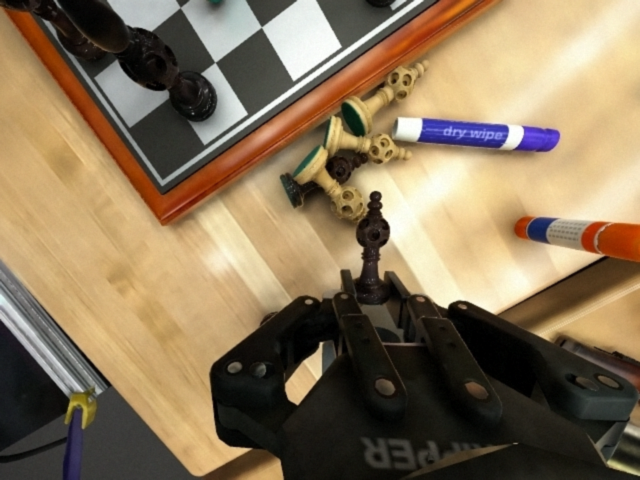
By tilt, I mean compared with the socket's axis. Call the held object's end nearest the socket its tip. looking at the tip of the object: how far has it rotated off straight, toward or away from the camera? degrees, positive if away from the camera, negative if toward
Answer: +3°
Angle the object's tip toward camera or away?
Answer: toward
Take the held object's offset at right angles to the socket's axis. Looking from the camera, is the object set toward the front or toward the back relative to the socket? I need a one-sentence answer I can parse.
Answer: It is set toward the back.
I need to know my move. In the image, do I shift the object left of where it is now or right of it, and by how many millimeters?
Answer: Right of it, 7.1 mm
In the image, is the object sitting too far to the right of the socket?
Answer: No
